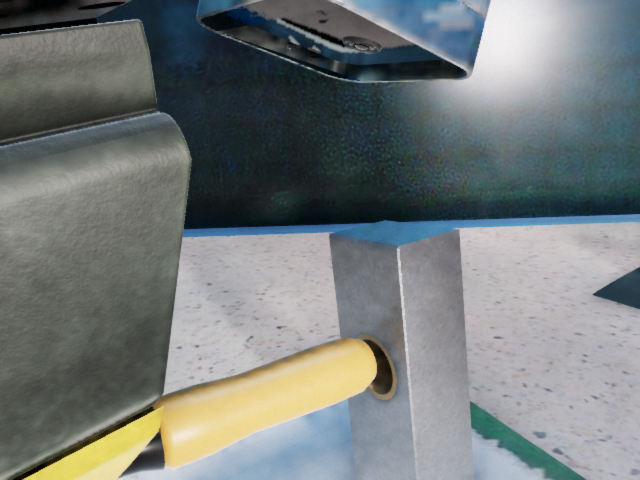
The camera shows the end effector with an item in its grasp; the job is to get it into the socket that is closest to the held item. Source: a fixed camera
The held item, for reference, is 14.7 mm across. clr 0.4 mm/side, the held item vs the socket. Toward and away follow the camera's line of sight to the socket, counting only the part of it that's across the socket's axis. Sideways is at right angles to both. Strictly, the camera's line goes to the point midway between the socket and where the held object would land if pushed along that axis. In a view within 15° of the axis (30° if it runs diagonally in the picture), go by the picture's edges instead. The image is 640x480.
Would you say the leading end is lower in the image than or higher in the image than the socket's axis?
Higher

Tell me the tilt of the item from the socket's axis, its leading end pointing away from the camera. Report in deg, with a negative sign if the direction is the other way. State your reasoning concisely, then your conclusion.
If it were straight, the item would be seen about 59° from end-on
It's seen about 56° from end-on
Its tail end leans 59 - 56 = 3° toward the camera, so its leading end points away from the camera
So: 3

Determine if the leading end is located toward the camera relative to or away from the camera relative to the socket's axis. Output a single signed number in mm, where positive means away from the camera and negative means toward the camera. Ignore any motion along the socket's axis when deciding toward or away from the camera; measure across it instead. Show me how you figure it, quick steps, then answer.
Leading end at [365, 359], socket at [373, 366]
Gap along the axis ≈ 5.3 mm
Pushed straight in, it lands at [381, 352]
Its miss has a component of 12.4 px toward the camera
Scale that way ≈ 1.98 px/mm
Offset = 12.4 / 1.98 = 6.3 mm
So: -6.3
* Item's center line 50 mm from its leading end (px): [178, 428]
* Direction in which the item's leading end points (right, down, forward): [0.83, -0.15, 0.54]
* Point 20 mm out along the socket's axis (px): [312, 393]
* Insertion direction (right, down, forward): [0.84, -0.20, 0.51]
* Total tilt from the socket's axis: 3 deg
